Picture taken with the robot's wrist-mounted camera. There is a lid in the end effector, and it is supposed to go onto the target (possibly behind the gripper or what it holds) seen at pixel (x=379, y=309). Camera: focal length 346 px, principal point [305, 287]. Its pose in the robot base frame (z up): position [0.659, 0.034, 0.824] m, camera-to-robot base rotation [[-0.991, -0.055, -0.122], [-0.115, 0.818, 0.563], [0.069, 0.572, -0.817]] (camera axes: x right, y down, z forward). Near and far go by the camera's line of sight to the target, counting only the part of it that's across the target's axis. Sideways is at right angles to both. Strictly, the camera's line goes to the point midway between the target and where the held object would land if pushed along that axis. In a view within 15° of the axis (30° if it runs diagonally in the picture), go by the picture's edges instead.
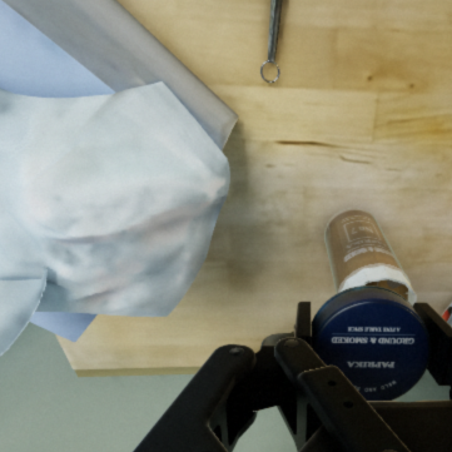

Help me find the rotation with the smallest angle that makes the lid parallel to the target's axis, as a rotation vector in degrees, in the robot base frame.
[-16, -5, 0]

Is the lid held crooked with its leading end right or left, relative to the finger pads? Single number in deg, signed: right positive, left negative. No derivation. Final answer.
+1

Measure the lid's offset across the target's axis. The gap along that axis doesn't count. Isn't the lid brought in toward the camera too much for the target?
Yes

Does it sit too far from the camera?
No.

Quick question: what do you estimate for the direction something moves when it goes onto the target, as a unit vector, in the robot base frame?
[0.00, 0.00, -1.00]

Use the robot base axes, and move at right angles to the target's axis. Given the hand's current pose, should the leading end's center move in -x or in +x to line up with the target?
-x

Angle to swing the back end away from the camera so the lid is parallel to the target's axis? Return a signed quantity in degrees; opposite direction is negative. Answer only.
+16

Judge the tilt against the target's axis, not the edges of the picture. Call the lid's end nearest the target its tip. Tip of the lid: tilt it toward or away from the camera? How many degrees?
Toward, 16°

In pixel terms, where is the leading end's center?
[364, 338]

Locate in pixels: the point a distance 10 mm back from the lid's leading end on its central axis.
[368, 348]

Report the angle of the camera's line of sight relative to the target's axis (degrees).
41

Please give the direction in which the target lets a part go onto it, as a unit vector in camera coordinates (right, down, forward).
[-0.07, -0.57, 0.82]

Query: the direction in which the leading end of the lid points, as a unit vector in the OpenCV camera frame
[-0.02, -0.33, 0.95]

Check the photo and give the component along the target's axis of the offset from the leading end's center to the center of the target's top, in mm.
44

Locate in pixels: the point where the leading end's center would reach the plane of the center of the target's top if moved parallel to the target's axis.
[348, 284]

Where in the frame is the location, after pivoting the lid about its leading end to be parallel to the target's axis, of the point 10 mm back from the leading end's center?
[369, 354]
